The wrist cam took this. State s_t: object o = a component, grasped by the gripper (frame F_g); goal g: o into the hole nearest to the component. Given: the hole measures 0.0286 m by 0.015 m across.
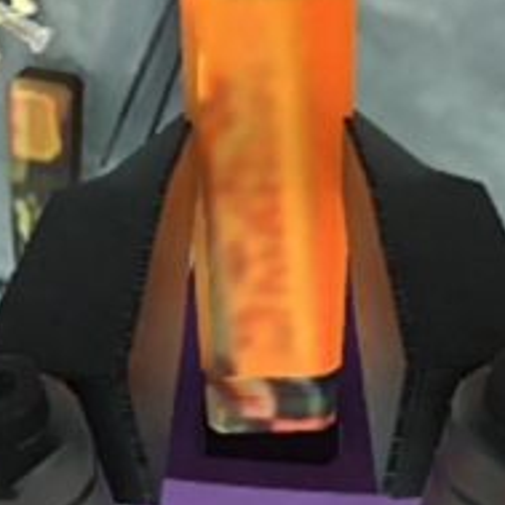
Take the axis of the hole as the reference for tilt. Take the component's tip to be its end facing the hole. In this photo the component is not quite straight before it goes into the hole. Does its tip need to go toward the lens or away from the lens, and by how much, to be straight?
Away from the lens, 6°
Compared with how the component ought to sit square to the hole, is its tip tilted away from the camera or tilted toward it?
Toward it
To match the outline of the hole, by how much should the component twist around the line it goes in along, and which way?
Clockwise, 8°.
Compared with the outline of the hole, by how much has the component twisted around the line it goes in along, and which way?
Anticlockwise, 8°.
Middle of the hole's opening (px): (267, 431)
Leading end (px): (271, 419)
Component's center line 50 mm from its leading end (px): (269, 176)
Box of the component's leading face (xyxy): [212, 400, 330, 437]
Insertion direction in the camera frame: [0.01, 0.90, 0.44]
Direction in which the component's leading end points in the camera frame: [0.01, 0.94, 0.35]
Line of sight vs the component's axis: 47°
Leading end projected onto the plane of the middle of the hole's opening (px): (271, 430)
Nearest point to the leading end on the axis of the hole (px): (267, 421)
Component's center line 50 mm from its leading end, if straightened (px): (271, 190)
